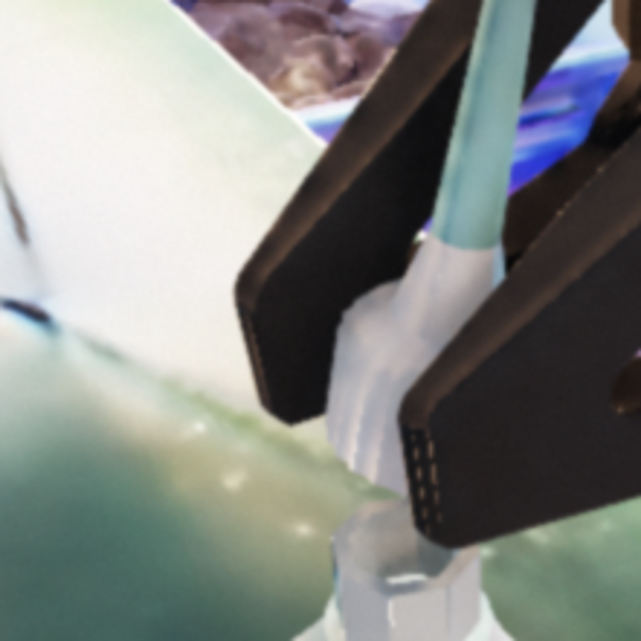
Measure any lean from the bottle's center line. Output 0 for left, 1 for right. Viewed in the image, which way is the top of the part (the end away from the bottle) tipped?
1
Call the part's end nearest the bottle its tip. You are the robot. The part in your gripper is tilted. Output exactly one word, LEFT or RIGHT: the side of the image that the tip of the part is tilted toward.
LEFT
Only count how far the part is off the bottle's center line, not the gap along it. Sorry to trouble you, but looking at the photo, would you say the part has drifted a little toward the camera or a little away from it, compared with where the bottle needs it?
away
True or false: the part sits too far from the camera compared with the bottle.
True
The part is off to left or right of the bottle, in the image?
Right
